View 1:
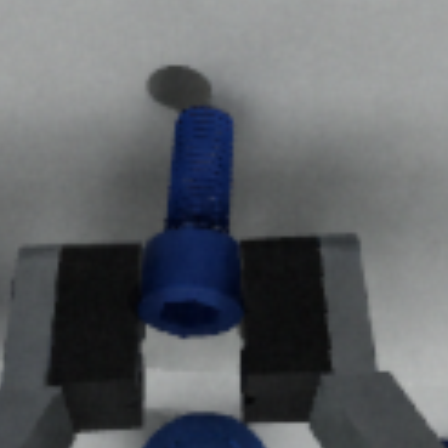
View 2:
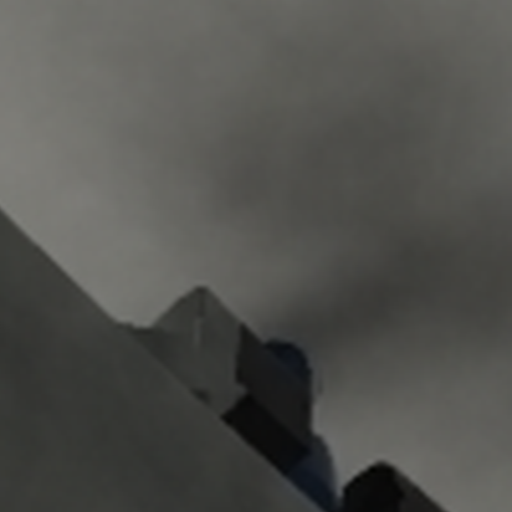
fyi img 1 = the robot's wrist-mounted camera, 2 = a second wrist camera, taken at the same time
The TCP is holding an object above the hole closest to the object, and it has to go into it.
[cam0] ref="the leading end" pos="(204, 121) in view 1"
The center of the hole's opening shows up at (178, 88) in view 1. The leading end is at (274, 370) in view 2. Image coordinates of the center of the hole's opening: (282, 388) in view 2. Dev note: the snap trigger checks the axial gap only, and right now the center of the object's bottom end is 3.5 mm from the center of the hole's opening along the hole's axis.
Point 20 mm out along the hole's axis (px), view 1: (161, 206)
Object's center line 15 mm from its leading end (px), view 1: (197, 215)
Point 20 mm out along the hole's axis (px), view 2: (276, 492)
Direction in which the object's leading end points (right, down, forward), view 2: [-0.01, -0.28, 0.96]
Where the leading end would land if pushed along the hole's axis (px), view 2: (275, 354)
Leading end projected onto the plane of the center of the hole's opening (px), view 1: (206, 103)
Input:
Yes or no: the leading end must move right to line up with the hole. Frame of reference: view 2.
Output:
Yes
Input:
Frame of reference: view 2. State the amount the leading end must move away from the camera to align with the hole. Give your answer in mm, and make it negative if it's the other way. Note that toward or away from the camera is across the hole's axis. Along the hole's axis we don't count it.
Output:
4.8
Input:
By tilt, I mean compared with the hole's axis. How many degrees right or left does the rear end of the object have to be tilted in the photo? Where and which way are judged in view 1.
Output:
2° left.
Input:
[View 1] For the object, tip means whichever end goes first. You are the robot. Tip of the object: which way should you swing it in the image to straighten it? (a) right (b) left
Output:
a
